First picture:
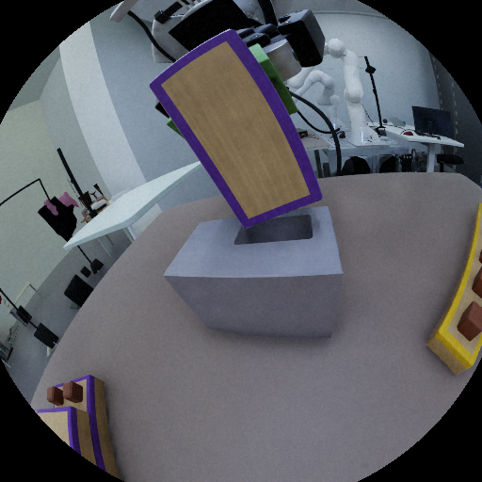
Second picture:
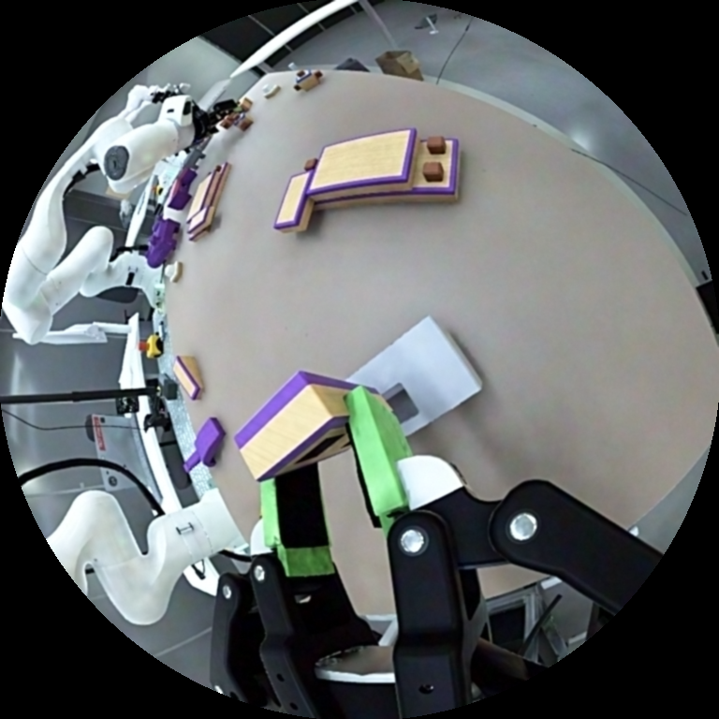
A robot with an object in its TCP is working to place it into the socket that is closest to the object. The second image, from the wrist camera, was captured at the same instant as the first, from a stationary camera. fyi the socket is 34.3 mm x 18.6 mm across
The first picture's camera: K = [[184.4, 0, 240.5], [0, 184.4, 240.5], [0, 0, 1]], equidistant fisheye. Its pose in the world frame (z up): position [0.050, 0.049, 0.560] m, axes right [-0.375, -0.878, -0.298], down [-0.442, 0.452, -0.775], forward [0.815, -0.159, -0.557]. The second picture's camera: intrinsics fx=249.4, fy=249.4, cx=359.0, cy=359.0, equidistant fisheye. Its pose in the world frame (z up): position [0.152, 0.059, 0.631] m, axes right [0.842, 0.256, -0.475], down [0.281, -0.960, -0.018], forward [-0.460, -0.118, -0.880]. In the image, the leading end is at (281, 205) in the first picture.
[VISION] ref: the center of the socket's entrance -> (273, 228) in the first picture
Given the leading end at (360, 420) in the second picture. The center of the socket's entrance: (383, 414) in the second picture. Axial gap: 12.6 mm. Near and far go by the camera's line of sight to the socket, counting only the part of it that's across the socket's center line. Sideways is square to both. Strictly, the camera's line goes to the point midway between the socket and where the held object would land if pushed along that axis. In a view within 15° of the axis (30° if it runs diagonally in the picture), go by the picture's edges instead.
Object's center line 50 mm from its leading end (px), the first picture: (213, 87)
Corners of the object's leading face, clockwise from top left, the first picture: (247, 210), (314, 183), (324, 200), (244, 230)
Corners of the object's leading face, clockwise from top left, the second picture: (328, 426), (374, 386), (395, 412), (346, 451)
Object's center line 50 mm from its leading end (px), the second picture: (302, 428)
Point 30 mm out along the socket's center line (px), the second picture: (354, 427)
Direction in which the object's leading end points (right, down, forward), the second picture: [0.34, 0.17, 0.92]
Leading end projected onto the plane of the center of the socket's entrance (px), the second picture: (371, 415)
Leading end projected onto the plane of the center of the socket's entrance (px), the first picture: (286, 231)

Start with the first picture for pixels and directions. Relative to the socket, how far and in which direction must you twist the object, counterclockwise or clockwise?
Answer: Twist it 8° clockwise.

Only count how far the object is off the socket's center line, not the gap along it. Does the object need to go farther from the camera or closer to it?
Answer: Farther from the camera, by 4.2 mm.

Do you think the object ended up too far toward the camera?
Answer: Yes

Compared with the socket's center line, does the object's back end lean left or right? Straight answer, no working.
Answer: Left

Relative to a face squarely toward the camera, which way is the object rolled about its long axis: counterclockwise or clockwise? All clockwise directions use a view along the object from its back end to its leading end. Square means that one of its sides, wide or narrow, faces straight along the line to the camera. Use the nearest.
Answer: Clockwise

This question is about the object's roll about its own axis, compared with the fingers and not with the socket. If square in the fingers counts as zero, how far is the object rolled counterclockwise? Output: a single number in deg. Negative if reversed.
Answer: +9

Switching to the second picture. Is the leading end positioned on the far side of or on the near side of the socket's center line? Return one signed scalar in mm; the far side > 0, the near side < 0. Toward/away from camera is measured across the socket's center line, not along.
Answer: +6.6

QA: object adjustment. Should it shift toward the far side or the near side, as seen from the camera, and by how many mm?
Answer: Near side, 6.6 mm
